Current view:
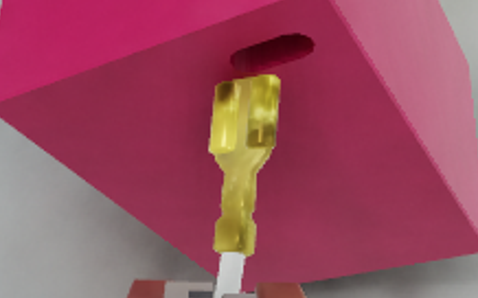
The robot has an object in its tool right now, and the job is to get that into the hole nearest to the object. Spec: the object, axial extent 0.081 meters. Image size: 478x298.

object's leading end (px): x=247, y=77
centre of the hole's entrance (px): x=271, y=53
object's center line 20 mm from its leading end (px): x=238, y=270
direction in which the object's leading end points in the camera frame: [0.06, -0.97, 0.24]
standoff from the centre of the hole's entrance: 0.04 cm
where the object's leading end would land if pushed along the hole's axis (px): x=247, y=74

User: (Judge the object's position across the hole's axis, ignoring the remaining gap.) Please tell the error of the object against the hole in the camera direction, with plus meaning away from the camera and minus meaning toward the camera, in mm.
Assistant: +3.3 mm

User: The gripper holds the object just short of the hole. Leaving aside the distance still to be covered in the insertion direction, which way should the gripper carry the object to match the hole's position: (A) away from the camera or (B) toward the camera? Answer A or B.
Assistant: B

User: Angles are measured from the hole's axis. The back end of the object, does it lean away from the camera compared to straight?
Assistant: Yes
